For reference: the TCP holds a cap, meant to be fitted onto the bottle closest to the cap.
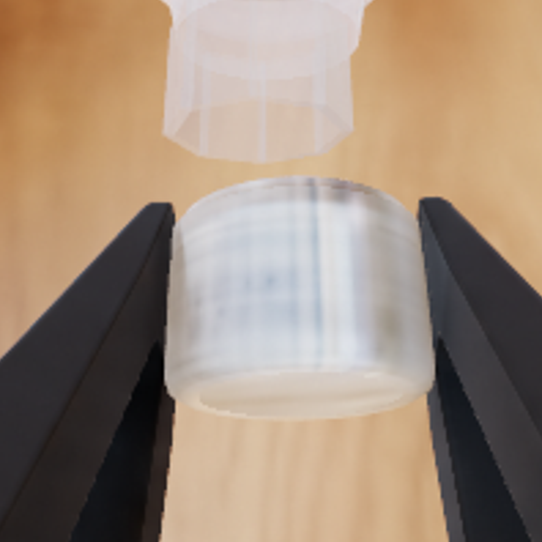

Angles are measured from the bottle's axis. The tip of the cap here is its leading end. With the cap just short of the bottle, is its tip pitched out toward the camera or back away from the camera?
Back away from the camera
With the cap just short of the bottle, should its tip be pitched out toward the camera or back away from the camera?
Out toward the camera
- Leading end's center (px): [295, 222]
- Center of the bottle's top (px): [257, 133]
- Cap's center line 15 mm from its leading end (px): [299, 354]
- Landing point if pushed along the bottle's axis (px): [293, 134]
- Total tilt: 8°
